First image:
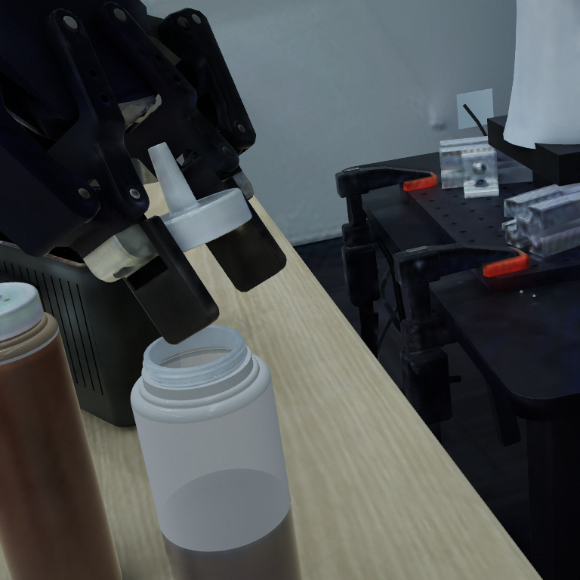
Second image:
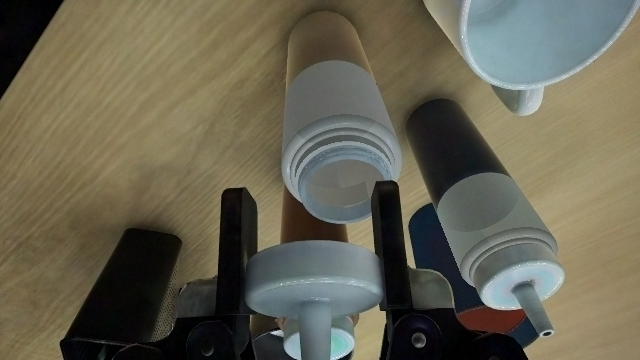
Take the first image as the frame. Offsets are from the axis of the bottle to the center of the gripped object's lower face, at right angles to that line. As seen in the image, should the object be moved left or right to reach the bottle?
Left
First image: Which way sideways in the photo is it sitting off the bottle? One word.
right
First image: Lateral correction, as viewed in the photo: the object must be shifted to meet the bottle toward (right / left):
Left
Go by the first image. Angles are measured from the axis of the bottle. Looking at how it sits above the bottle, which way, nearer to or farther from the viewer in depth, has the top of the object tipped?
Away from the viewer
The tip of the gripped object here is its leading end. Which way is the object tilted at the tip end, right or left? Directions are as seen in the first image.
Right
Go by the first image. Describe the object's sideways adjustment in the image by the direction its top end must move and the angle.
Right, 12.6°
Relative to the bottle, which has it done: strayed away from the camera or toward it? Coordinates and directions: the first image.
away
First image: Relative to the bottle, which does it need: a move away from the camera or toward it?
toward
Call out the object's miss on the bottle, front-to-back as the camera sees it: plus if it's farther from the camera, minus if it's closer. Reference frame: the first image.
+10.3 mm
